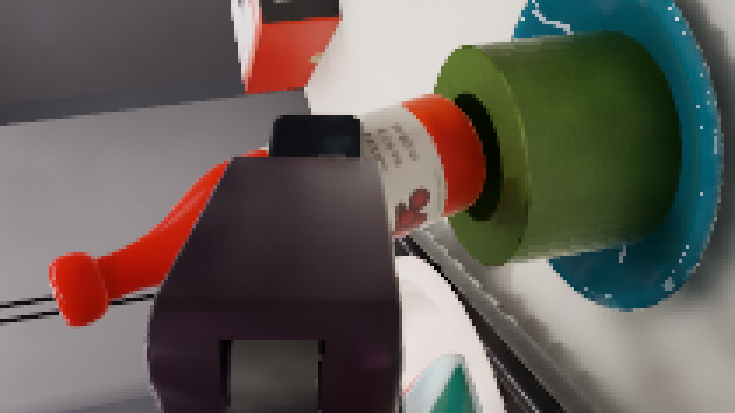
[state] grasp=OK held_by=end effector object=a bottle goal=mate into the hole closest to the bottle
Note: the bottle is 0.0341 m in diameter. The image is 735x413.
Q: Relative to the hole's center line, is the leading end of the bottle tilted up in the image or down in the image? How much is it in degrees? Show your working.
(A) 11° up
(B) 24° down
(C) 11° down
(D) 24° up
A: Leading end at (451,148)
50 mm back along its center line: (291,209)
If it were straight, that would be at (275,174)
The difference has a component of 36.3 px down in the image
At about 3.84 px/mm, that's 36.3 / 3.84 = 9.5 mm
Its rear end leans asin(9.5 / 50) = 11° that way, so its leading end points up in the image
Answer: A
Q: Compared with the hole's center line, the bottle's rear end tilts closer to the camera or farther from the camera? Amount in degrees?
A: Closer, 10°
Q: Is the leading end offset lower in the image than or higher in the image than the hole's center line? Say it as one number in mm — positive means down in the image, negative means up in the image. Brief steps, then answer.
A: Leading end at (451,148), hole at (471,157)
Gap along the axis ≈ 4.7 mm
Pushed straight in, it lands at (467,146)
Its miss has a component of 11.4 px up in the image
Scale that way ≈ 3.6 px/mm
Offset = 11.4 / 3.6 = 3.2 mm
Answer: -3.2
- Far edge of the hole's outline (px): (447,160)
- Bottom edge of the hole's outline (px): (480,222)
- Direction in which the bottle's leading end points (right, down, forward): [0.89, -0.32, 0.33]
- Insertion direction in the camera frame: [0.98, -0.14, 0.17]
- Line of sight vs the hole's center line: 66°
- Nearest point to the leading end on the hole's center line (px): (455,160)
